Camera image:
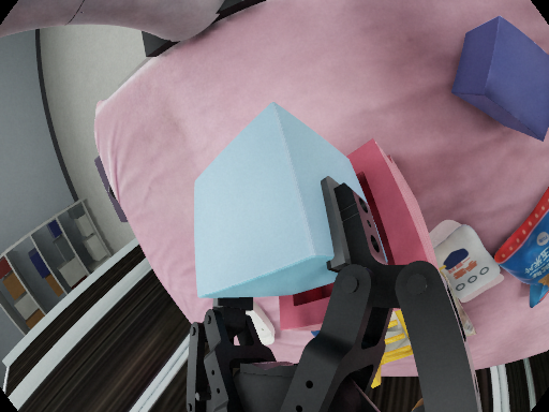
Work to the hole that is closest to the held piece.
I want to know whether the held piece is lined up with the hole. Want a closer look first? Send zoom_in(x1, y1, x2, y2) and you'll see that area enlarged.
zoom_in(120, 90, 440, 410)
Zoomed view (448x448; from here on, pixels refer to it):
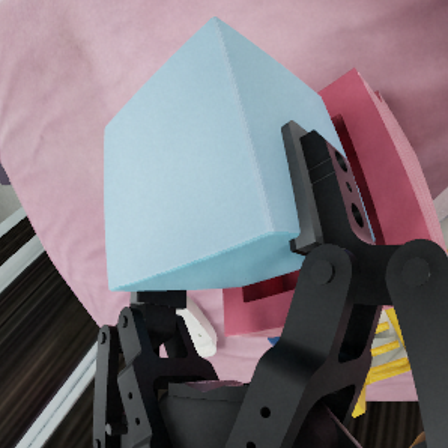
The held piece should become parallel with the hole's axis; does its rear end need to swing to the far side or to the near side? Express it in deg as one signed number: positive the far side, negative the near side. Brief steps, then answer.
If it were straight, the held piece would be seen about 43° from end-on
It's seen about 35° from end-on
Its rear end leans 43 - 35 = 8° to the near side, so its leading end points to the far side
So: +8
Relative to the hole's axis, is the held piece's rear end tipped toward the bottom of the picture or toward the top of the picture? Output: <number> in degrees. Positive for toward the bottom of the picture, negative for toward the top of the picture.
+7
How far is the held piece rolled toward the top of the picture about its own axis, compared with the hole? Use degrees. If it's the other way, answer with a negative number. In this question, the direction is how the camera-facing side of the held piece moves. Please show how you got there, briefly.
Across its leading end, its midline runs from (264, 133) to (300, 269)
Matched to the hole, that would run from (263, 133) to (302, 268)
So it's rolled about 1° toward the bottom of the picture
So: -1
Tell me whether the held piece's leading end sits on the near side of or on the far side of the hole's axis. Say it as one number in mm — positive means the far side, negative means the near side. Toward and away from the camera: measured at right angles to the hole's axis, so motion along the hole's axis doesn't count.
+4.6
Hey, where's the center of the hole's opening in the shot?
(294, 209)
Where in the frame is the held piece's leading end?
(282, 195)
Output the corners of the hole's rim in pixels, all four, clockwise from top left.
(233, 179), (340, 112), (388, 255), (243, 303)
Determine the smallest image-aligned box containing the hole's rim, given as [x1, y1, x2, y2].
[233, 112, 388, 303]
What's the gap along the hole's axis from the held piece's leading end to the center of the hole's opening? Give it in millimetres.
7.4 mm
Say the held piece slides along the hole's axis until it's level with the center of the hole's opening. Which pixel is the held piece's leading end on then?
(291, 200)
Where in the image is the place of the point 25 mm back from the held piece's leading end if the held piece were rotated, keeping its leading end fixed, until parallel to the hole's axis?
(245, 176)
